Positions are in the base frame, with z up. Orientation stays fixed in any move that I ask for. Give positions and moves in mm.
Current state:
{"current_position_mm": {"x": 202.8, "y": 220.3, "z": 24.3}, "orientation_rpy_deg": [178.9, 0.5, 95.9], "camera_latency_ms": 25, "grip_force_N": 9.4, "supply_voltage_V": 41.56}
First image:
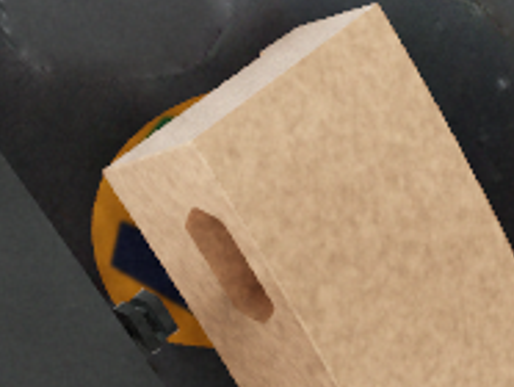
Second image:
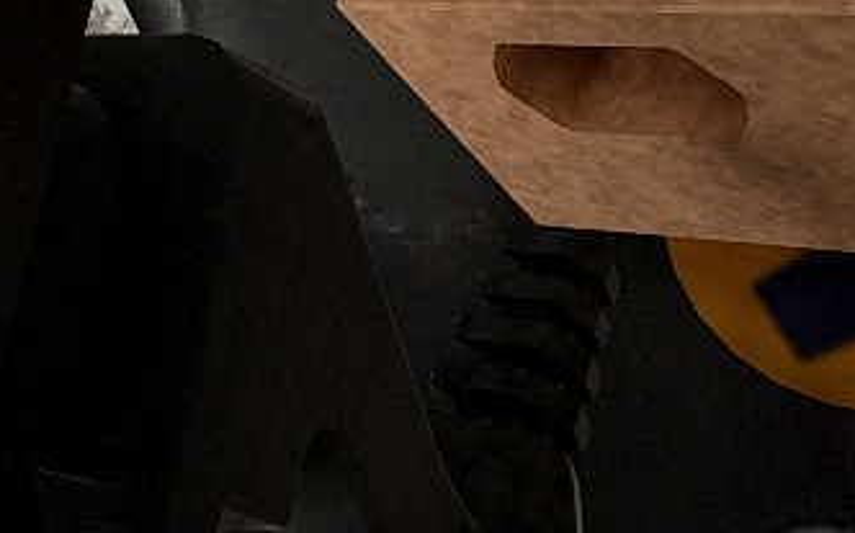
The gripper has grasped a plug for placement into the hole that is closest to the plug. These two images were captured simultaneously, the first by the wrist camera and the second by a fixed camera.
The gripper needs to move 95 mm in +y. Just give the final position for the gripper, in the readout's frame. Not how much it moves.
{"x": 202.8, "y": 315.3, "z": 24.3}
